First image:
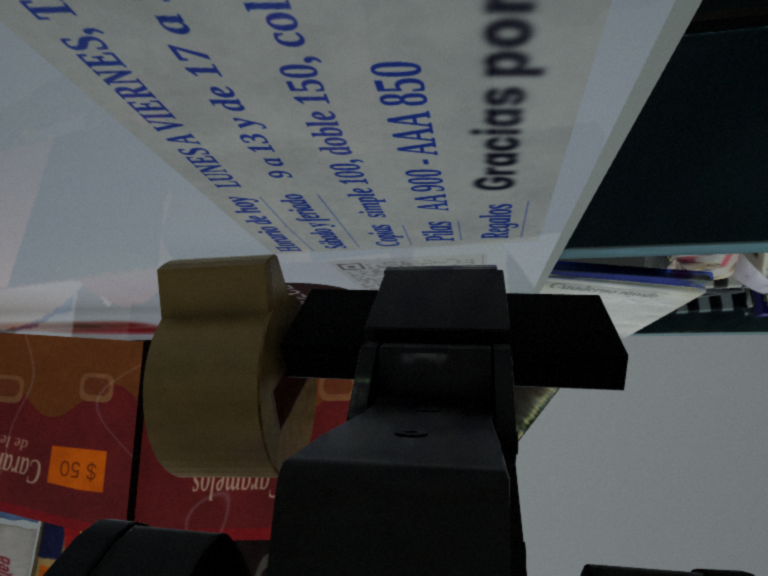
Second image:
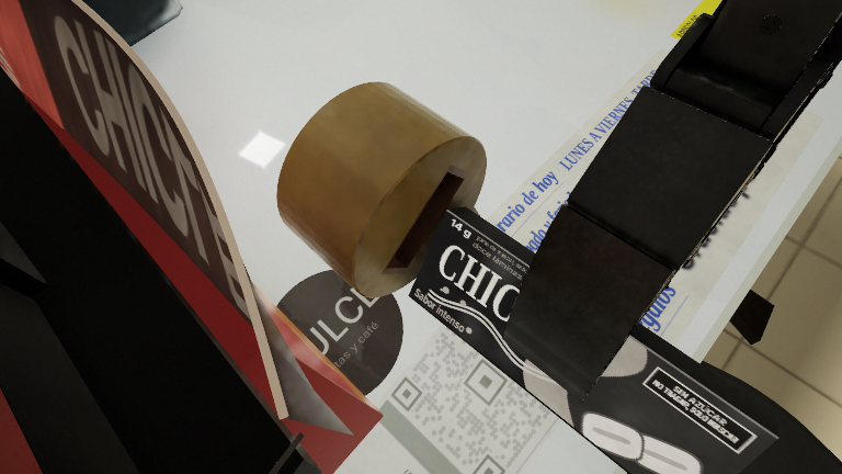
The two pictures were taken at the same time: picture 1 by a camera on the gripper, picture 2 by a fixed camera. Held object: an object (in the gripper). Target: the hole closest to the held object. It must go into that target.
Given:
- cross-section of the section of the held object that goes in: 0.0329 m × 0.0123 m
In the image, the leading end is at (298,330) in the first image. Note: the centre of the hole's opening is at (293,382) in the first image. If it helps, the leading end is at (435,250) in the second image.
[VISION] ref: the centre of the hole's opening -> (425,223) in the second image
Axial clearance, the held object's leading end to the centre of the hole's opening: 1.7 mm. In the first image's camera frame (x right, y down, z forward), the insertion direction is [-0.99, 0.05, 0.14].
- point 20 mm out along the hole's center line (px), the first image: (353,381)
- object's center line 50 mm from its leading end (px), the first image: (452,333)
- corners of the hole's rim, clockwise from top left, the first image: (303,341), (308,375), (280,430), (273,391)
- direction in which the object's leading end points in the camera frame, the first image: [-0.99, -0.01, 0.17]
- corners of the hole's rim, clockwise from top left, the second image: (447,171), (464,178), (406,267), (385,268)
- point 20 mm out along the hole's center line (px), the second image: (476,262)
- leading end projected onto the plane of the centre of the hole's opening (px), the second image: (431,247)
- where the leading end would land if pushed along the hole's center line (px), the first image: (293,330)

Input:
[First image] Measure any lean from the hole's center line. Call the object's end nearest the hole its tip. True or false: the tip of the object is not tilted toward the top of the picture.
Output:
False

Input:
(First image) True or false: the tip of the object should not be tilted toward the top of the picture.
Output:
True

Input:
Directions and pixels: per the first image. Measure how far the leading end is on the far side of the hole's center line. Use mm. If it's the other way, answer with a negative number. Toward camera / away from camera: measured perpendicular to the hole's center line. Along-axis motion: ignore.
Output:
1

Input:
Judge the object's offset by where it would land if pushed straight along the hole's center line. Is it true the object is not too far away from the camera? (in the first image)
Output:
No

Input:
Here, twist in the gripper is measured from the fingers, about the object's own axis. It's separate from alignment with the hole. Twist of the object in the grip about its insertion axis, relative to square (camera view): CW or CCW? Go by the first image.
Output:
CCW

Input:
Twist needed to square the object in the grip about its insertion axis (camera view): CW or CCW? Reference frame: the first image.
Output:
CW

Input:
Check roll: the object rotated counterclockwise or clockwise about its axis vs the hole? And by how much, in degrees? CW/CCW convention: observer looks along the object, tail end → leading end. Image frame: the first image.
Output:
counterclockwise, 11°

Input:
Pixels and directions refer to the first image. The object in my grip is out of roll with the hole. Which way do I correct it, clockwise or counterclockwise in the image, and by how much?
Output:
Clockwise, by 11°.

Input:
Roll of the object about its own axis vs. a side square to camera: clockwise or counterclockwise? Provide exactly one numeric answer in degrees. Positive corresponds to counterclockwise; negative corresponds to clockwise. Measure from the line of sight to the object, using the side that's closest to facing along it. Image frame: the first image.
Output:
35

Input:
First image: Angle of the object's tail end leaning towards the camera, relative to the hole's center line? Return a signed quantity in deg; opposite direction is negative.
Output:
1
